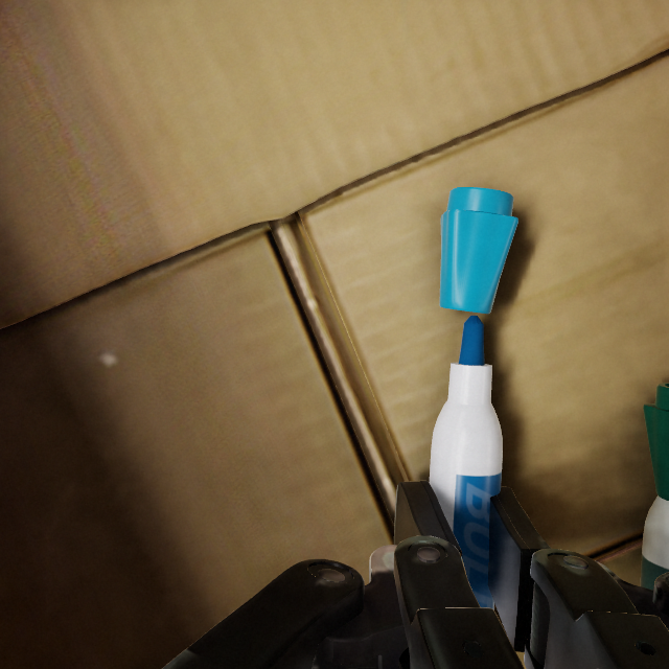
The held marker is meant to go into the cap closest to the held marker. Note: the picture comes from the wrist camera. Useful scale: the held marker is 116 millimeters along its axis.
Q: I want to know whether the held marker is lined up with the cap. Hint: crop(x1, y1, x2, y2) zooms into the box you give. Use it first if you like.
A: crop(420, 300, 580, 460)
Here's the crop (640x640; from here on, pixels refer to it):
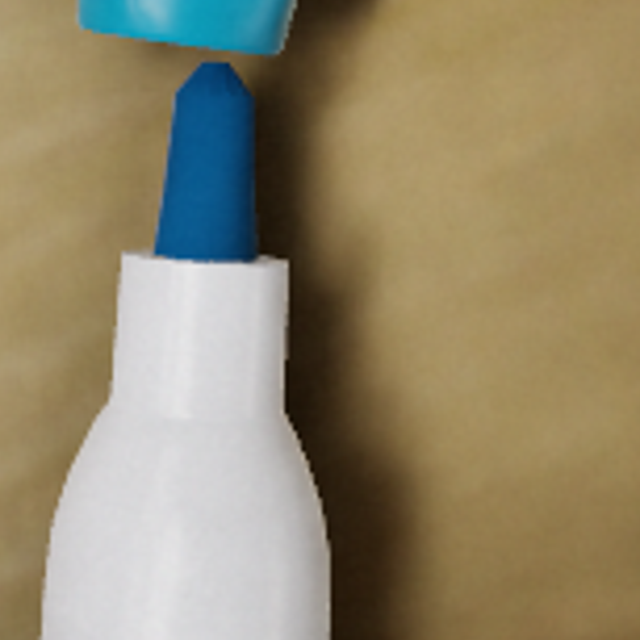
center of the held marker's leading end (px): (215, 62)
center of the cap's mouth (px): (178, 42)
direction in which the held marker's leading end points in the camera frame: [0.05, -1.00, -0.05]
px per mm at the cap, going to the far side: 0.3
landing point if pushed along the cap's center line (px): (217, 47)
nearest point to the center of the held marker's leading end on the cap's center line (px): (176, 57)
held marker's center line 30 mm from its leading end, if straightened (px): (145, 540)
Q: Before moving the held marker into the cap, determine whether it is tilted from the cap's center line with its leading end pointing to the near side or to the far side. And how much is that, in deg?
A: far side, 0.9 degrees
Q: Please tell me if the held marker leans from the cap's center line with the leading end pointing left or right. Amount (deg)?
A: left, 5.1 degrees
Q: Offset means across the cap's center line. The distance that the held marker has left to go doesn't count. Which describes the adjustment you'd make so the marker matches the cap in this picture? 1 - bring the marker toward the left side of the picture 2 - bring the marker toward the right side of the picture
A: 1
